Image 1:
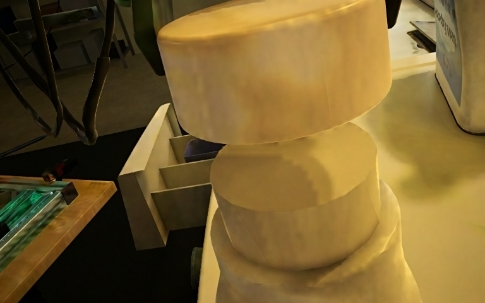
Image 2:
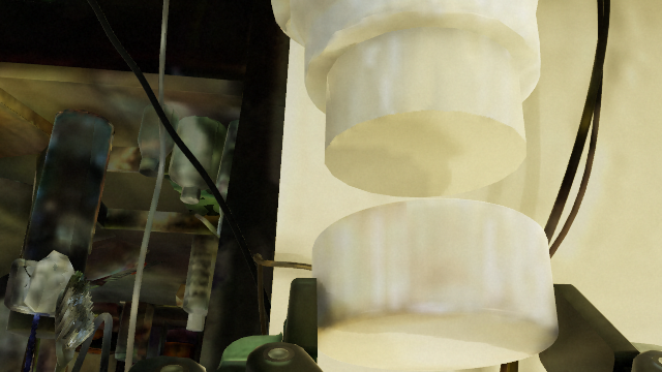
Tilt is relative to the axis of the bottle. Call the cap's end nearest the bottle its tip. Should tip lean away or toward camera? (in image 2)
toward
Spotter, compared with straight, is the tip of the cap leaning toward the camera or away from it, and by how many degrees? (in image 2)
Away from the camera, 5°
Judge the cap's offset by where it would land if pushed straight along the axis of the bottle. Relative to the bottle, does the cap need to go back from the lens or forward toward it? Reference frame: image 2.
Forward toward the lens, 4.7 mm.
